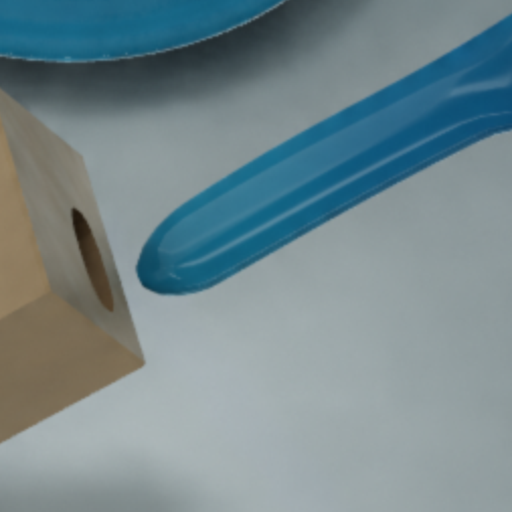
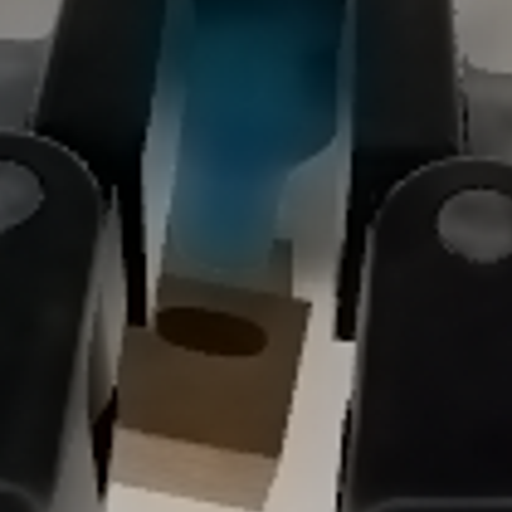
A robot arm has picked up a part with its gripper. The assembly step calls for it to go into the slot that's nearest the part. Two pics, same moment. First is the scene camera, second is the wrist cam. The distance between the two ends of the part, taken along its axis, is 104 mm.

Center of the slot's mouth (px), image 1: (92,259)
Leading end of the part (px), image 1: (141,277)
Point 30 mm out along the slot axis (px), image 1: (316,136)
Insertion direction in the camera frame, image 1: [-0.83, 0.46, 0.31]
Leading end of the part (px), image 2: (219,264)
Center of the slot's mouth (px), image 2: (210,332)
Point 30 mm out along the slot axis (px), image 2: (215,261)
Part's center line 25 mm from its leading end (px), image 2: (227,208)
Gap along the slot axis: 1.8 mm
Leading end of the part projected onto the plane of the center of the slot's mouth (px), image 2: (219,268)
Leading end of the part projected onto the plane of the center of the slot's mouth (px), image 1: (128,284)
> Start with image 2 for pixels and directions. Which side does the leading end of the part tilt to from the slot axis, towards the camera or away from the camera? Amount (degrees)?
3° away
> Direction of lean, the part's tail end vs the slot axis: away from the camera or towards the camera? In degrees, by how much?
3° towards
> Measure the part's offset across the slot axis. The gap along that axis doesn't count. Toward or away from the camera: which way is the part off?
Away from the camera
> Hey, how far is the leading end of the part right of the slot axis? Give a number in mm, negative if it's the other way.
0.5
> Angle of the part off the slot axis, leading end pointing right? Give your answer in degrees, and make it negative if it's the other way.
-1
